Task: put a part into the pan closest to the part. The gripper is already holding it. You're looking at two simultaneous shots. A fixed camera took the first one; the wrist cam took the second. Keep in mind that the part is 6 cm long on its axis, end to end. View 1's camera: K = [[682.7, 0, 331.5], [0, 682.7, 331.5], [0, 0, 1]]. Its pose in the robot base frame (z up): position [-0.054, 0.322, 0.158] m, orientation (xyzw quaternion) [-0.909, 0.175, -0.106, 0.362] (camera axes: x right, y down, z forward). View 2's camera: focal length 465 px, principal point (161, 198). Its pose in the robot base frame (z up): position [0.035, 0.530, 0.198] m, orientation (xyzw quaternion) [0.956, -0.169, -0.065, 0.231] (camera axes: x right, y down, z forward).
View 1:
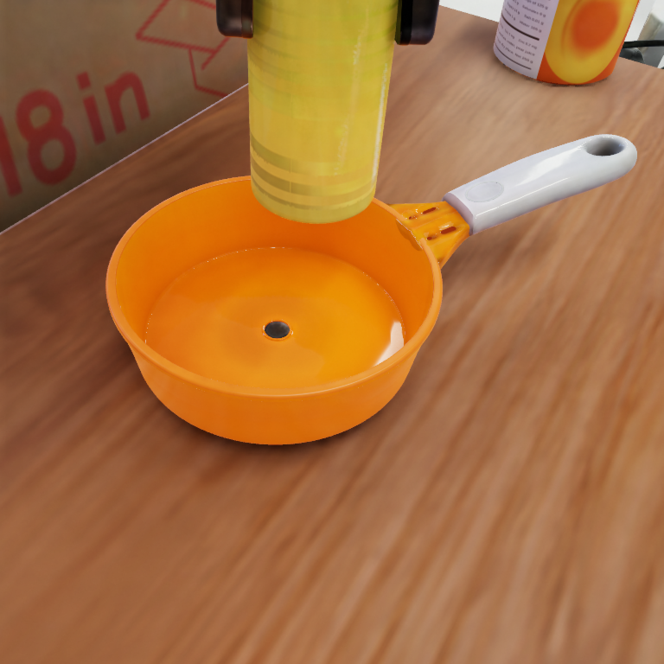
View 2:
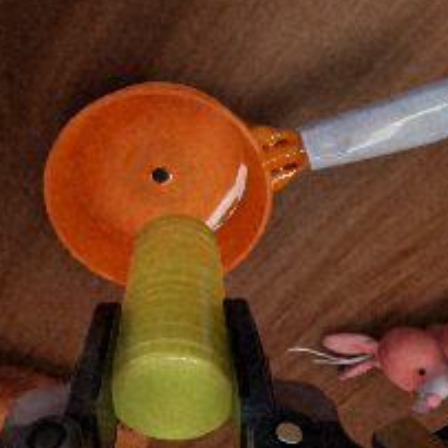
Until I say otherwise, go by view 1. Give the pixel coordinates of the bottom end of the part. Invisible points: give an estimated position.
(313, 187)

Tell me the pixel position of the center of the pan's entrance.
(277, 266)

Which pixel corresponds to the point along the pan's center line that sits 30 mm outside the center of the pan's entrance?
(278, 170)

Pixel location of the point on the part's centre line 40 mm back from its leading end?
(322, 14)

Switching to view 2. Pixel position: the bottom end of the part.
(176, 250)

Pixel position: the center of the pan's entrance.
(156, 201)

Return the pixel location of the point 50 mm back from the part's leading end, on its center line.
(172, 366)

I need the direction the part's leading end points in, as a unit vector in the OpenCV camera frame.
[0.05, -0.47, 0.88]

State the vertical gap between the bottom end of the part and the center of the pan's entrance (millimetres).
28.2 mm

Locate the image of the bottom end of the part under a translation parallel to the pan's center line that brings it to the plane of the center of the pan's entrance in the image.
(177, 209)

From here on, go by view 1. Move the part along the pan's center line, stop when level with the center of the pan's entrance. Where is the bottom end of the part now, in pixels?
(308, 276)

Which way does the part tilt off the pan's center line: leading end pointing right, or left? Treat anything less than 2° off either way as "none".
none

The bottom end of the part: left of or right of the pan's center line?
Right

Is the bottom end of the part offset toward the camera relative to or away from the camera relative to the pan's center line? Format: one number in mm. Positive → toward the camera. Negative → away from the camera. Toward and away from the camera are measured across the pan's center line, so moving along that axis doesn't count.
3.5

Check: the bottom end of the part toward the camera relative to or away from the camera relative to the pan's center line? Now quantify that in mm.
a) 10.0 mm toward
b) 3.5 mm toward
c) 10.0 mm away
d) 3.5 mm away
b

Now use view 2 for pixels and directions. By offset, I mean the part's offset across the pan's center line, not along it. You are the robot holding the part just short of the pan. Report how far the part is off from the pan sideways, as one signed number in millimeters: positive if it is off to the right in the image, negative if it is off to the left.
+8.4 mm

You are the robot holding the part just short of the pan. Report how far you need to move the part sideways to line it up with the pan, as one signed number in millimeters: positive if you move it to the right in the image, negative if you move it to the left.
-8.4 mm
